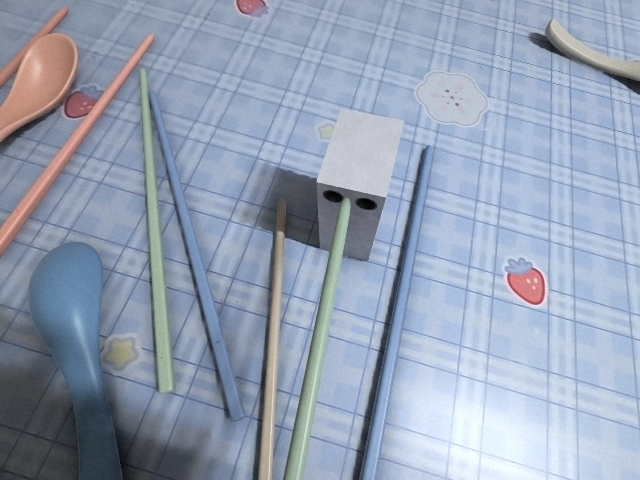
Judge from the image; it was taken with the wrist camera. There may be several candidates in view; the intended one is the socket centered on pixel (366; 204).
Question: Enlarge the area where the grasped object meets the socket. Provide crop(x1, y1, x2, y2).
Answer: crop(300, 160, 400, 260)
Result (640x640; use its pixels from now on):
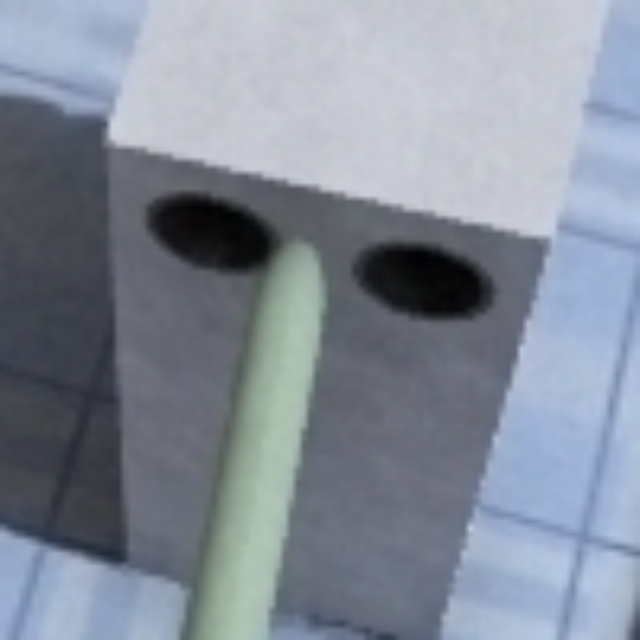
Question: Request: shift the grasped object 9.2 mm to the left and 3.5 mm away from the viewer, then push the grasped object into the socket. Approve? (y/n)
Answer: No. That move goes the wrong way. Swing the grasped object's back end 4° to the left, pivoting on its leading end. Shift the grasped object 9.2 mm to the right and 3.5 mm away from the viewer. Then push it straight in.
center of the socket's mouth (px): (423, 282)
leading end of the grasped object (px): (299, 241)
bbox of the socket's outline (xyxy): [364, 247, 484, 315]
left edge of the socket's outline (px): (364, 266)
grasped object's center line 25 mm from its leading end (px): (237, 563)
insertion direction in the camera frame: [0.27, -0.88, 0.40]
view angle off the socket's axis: 59°
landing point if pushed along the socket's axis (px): (304, 223)
